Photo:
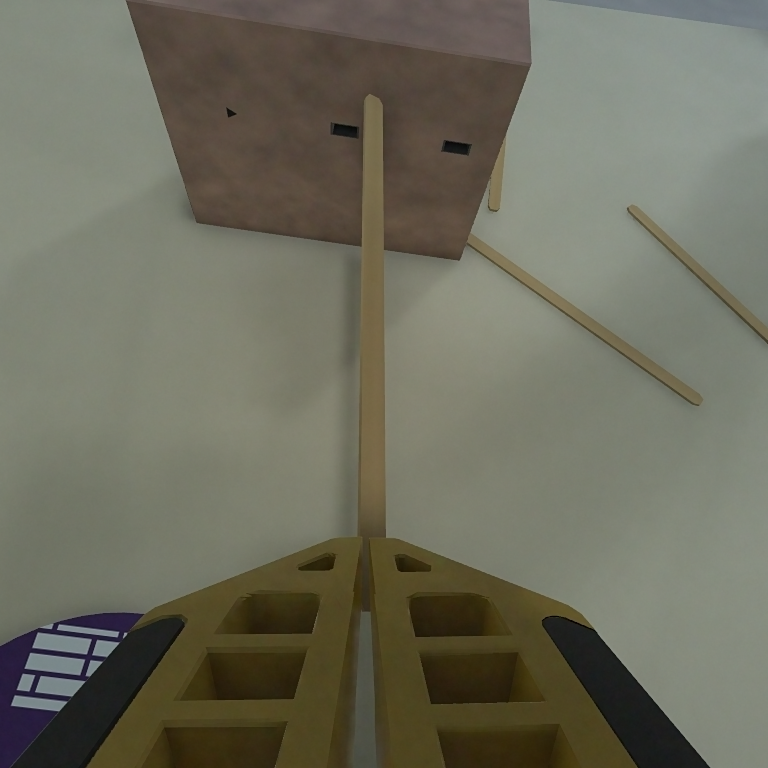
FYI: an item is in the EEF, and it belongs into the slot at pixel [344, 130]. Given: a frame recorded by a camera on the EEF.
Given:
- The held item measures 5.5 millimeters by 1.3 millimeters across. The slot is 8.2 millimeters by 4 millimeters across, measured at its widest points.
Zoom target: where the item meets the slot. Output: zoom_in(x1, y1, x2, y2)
zoom_in(310, 0, 530, 220)
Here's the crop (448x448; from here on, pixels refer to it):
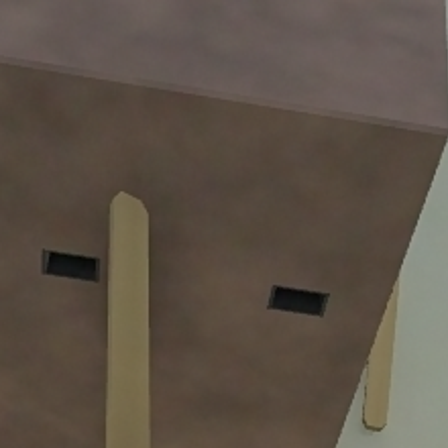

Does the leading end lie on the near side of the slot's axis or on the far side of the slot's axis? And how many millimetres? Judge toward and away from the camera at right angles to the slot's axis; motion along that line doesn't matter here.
20 mm to the near side

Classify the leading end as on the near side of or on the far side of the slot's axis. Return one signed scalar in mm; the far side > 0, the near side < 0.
-20

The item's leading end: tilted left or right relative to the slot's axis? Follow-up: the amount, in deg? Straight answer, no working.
6° left

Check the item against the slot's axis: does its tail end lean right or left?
Right

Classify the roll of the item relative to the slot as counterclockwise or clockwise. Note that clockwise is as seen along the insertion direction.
Clockwise
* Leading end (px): [129, 199]
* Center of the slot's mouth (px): [70, 266]
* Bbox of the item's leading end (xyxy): [112, 188, 145, 209]
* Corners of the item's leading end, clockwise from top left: [116, 188], [145, 202], [141, 209], [112, 196]
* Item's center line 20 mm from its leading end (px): [128, 297]
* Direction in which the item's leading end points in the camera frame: [-0.01, -0.91, 0.42]
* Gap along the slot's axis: 9 mm
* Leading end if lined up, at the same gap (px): [63, 302]
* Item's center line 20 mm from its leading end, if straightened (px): [113, 295]
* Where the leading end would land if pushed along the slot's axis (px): [134, 162]
